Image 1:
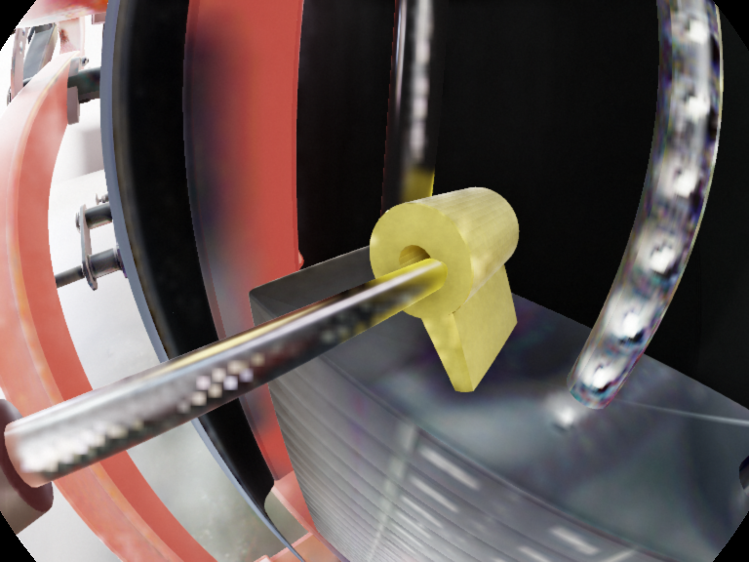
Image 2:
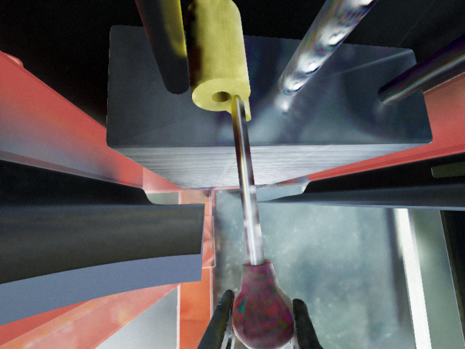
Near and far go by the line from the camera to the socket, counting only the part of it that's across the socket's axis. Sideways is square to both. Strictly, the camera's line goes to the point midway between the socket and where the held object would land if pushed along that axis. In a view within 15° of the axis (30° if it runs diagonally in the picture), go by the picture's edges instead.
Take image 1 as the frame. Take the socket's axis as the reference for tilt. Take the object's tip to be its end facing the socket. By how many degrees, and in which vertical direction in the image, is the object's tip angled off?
4° down
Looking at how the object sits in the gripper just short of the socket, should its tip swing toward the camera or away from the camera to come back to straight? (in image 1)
Its tip should swing 3° toward the camera.
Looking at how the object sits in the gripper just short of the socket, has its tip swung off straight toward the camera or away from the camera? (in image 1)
Its tip has swung 3° away from the camera.
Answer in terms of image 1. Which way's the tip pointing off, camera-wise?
Away from the camera.
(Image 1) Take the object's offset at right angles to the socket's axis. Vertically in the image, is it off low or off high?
Low
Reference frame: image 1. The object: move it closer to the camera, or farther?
Farther
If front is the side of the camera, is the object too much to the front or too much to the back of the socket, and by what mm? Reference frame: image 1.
Too much to the front, 7.2 mm.
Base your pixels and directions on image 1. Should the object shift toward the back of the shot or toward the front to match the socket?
Toward the back
